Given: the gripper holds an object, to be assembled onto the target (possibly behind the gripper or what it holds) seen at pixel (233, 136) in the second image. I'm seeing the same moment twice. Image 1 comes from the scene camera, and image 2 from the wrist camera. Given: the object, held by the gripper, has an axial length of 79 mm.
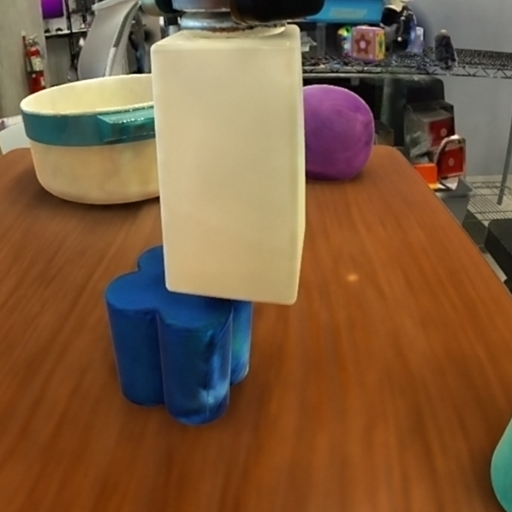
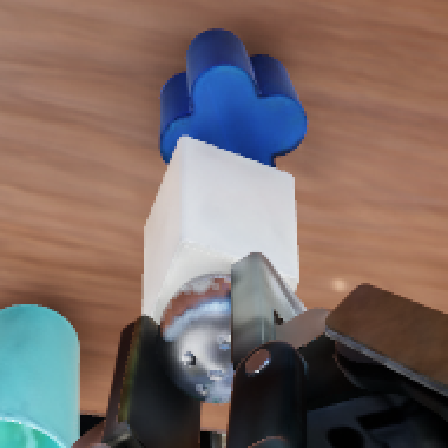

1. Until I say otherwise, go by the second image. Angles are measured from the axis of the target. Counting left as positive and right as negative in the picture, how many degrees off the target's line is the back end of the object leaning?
4°

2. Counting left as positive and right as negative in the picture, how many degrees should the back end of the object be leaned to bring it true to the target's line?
-4°

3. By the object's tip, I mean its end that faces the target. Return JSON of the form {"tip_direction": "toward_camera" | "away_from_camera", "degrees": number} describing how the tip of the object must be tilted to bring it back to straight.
{"tip_direction": "toward_camera", "degrees": 2}

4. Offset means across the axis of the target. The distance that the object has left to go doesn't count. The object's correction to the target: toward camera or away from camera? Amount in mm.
Toward camera, 15.5 mm.

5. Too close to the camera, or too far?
Too far.

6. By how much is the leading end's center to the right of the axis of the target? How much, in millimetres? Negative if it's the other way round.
-7.5

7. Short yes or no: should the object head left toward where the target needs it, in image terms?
No

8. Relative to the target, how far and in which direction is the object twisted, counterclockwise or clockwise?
It's twisted 11° counterclockwise.

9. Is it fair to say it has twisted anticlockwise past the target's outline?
Yes

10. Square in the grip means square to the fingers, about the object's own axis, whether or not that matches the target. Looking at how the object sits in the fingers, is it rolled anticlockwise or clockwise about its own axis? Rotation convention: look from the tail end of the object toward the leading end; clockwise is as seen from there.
Anticlockwise
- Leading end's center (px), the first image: (241, 258)
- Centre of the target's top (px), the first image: (180, 280)
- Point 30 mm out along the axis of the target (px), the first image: (174, 182)
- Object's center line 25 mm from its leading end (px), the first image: (240, 173)
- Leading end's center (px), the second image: (218, 201)
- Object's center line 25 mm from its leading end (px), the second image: (218, 242)
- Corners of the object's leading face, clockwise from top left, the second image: (181, 132), (295, 173), (253, 266), (143, 228)
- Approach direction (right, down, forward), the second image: [-0.08, -0.36, 0.93]
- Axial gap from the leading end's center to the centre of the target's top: 8.8 mm
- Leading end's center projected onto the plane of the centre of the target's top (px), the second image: (216, 187)
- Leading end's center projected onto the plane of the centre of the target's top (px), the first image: (241, 285)

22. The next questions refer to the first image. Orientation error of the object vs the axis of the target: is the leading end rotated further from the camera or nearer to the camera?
Further

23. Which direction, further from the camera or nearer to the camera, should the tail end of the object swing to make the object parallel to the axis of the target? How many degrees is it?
4° further

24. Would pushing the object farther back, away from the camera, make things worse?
No

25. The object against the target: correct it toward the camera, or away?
away
